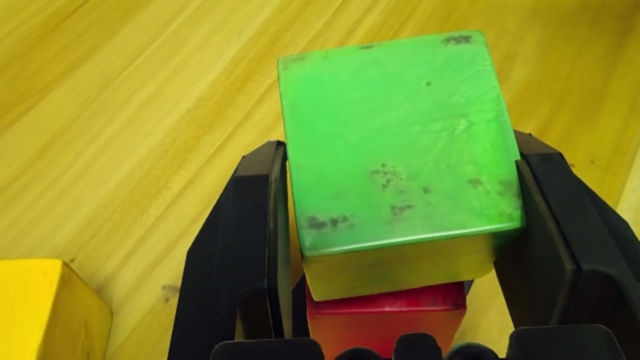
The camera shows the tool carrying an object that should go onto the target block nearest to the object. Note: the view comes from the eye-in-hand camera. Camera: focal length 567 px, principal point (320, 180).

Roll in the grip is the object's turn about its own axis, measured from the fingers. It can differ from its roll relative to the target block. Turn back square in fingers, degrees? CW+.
+6°
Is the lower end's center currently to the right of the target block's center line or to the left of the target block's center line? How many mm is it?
Right, 0.3 mm
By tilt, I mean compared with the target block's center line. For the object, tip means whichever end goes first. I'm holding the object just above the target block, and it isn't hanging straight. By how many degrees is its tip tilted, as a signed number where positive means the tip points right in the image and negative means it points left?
-2°
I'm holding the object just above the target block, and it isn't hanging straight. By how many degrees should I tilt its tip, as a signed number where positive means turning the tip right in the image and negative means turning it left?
2°
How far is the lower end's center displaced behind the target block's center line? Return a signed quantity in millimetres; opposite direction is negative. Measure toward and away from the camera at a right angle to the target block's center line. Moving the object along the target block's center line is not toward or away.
0.4
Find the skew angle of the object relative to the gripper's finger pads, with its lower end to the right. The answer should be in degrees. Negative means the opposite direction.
-1
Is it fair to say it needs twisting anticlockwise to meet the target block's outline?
No
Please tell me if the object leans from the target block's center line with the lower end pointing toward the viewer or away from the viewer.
Away
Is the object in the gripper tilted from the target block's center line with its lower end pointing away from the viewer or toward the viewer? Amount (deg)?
Away, 11 degrees
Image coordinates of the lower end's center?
(385, 208)
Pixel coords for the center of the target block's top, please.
(380, 238)
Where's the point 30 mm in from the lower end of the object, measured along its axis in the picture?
(394, 154)
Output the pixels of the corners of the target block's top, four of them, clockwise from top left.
(304, 178), (445, 172), (469, 308), (305, 314)
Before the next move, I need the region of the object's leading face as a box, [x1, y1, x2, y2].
[293, 123, 487, 303]
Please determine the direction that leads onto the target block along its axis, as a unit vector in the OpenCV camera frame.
[0.04, 0.56, 0.83]
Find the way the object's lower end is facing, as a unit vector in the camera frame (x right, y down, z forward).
[0.04, 0.39, 0.92]
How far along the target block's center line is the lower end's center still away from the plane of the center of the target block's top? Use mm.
14.5 mm
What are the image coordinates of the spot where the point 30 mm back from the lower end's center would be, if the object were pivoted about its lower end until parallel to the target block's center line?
(393, 128)
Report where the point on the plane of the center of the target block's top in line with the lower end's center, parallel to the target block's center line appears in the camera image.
(382, 237)
